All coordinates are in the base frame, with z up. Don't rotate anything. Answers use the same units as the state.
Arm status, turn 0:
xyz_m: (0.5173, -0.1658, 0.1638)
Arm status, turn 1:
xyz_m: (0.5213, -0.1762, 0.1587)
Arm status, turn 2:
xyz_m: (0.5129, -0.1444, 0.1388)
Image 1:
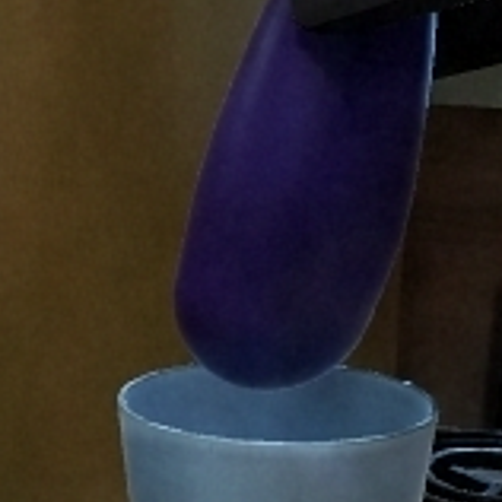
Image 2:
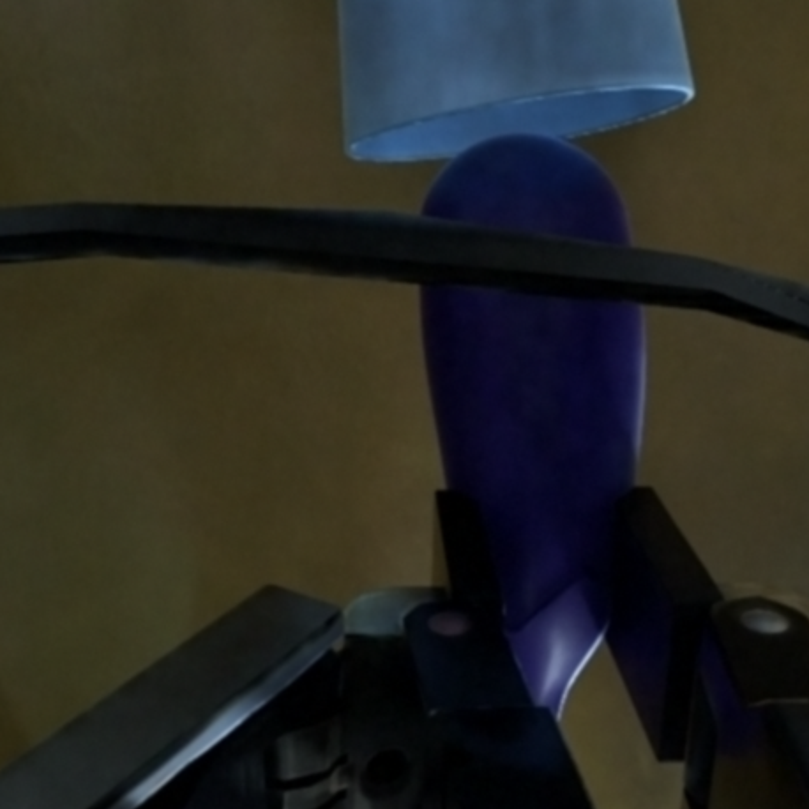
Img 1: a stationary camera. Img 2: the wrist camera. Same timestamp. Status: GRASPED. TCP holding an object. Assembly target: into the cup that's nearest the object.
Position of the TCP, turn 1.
(0.5213, -0.1762, 0.1587)
